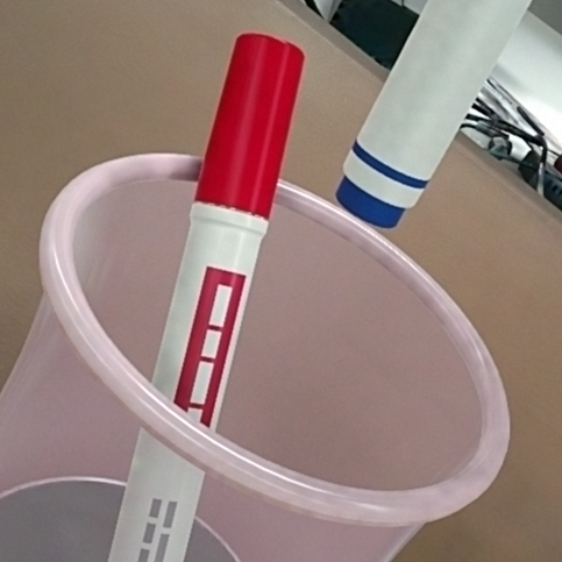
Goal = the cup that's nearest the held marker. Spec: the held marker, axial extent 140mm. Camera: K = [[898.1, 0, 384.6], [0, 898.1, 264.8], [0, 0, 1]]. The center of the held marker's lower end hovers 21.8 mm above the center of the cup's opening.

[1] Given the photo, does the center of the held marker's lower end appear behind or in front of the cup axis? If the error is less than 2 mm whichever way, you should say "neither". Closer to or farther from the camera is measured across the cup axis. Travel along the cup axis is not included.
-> neither
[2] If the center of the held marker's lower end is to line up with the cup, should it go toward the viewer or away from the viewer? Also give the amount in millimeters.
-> Away, 1.3 mm
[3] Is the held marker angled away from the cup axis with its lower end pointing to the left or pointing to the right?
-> Right
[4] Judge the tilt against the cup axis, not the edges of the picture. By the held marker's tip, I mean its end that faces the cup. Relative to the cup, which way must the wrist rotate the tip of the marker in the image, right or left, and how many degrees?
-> Left, 4 degrees
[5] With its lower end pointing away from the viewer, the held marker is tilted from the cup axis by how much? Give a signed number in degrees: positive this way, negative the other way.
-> -8
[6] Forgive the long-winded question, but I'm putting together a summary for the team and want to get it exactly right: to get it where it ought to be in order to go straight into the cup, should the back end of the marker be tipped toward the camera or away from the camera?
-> Toward
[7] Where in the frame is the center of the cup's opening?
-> (302, 302)
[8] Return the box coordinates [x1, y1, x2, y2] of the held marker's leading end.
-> [333, 192, 395, 230]
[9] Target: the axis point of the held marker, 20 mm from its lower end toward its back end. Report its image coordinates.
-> (423, 103)
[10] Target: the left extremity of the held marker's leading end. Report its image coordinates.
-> (334, 194)
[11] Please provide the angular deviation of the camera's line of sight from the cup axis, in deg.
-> 60°
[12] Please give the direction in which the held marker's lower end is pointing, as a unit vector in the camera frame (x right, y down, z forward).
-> [-0.47, 0.83, 0.31]
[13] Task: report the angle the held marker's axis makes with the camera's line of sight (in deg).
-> 74°
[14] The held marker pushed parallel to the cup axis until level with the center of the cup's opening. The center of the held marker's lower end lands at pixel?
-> (303, 307)
